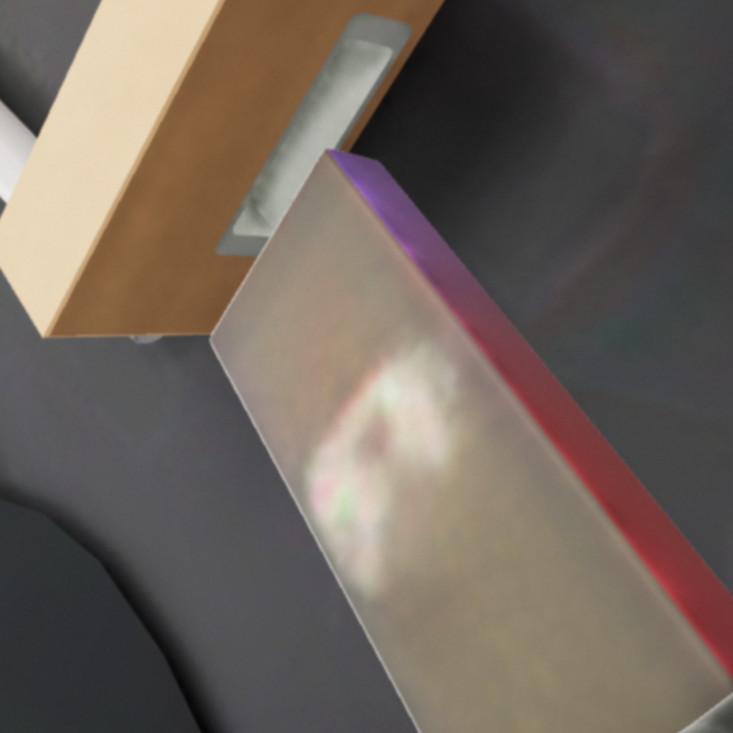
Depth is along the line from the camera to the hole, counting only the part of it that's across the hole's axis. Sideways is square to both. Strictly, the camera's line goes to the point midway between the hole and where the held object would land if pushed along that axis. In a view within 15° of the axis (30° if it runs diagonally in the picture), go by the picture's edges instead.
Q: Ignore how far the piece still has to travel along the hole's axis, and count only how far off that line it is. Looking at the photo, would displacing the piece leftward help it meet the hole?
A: No
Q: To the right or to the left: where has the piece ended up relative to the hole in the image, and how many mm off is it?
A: To the left, 18.2 mm
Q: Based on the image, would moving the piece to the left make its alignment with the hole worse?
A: Yes
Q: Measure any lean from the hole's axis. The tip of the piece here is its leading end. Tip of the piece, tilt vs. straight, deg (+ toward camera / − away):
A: -9.3°
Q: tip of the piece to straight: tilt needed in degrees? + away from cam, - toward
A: -9.3°
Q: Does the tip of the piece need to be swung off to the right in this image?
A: No.
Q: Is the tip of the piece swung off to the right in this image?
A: Yes.
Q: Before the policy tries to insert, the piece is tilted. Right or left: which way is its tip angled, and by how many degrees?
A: Right, 4.6 degrees
